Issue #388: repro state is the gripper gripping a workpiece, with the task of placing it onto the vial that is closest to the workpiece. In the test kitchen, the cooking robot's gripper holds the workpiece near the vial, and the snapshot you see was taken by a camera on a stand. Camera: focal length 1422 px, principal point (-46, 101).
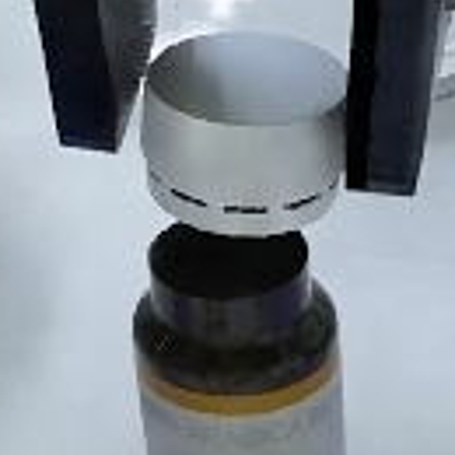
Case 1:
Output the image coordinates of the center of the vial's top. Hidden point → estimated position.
(227, 252)
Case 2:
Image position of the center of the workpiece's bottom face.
(241, 182)
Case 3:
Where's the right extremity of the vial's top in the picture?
(309, 246)
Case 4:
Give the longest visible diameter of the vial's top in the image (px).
163
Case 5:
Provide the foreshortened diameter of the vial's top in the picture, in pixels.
89
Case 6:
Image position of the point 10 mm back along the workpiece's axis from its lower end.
(245, 103)
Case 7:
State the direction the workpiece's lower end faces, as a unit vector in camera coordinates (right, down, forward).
[0.06, 0.87, 0.49]
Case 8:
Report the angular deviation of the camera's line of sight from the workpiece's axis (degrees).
57
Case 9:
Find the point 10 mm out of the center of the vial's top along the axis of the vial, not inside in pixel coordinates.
(220, 177)
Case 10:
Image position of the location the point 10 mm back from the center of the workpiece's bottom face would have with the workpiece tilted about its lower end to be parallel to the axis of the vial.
(234, 102)
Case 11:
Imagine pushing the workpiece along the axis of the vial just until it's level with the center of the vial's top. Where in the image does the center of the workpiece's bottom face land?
(248, 264)
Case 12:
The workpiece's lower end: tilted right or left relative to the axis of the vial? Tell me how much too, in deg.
6° left
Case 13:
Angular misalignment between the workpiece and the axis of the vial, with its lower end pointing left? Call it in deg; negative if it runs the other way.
+6
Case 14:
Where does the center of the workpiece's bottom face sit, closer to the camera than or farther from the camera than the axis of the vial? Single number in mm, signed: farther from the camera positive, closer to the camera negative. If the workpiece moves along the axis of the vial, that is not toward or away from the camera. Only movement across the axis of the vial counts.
-2.8
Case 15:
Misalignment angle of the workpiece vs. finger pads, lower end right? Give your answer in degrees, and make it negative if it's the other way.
-1
